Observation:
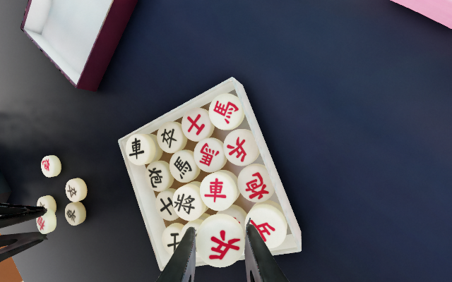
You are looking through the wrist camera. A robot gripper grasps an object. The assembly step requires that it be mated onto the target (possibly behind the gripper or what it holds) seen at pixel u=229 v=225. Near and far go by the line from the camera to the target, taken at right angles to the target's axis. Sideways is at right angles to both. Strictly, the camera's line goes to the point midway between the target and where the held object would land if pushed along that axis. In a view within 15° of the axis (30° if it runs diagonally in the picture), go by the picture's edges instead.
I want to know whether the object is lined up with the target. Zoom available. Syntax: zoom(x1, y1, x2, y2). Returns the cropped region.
zoom(160, 150, 290, 280)
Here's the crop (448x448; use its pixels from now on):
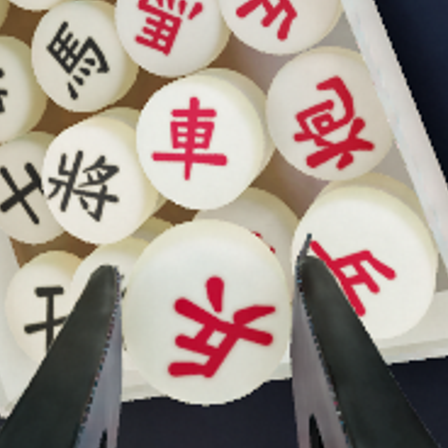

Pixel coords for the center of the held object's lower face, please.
x=207, y=293

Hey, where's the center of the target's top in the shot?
x=239, y=260

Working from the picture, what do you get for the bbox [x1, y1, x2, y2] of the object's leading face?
[128, 216, 285, 370]

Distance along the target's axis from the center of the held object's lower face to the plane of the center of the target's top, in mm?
29.4 mm

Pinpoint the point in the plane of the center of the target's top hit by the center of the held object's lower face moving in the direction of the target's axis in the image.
x=262, y=219

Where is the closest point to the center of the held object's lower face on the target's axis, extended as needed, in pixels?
x=180, y=344

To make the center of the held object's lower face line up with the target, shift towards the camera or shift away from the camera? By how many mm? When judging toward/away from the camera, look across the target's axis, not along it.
Away, 11.1 mm

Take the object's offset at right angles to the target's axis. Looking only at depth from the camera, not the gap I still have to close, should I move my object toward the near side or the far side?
Toward the far side.

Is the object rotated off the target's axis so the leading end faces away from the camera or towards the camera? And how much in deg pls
Away, 14 degrees

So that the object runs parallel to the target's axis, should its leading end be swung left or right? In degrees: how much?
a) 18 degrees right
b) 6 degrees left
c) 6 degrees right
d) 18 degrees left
a

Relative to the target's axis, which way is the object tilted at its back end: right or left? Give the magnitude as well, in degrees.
Right, 18 degrees
